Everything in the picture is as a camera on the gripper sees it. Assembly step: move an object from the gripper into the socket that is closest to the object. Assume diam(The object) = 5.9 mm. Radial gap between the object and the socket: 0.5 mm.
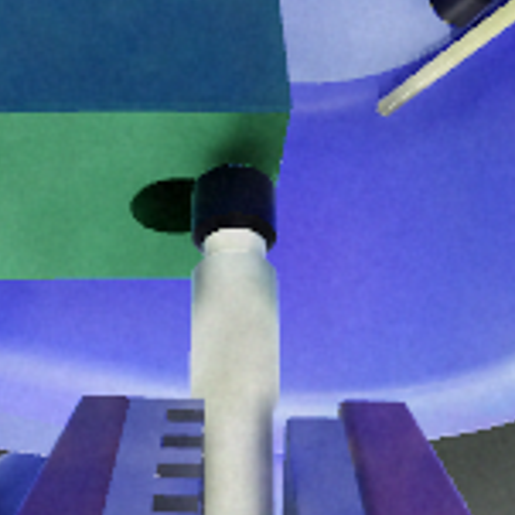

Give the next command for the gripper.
Swing the object's tail end 3° to the right, pivoting on its leading end. Move the object 4.2 mm to the left and 4.0 mm away from the viewer. Then push it straight in.
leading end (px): (234, 183)
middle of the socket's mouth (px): (178, 206)
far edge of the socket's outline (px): (180, 234)
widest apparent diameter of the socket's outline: 96 px
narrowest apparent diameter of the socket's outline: 56 px
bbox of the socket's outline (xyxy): [130, 177, 225, 233]
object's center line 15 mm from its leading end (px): (234, 363)
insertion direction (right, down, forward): [-0.04, -0.92, 0.39]
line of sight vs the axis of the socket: 53°
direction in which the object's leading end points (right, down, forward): [0.02, -0.91, 0.40]
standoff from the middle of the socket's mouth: 1.2 mm
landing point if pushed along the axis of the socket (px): (233, 170)
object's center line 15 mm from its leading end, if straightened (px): (247, 365)
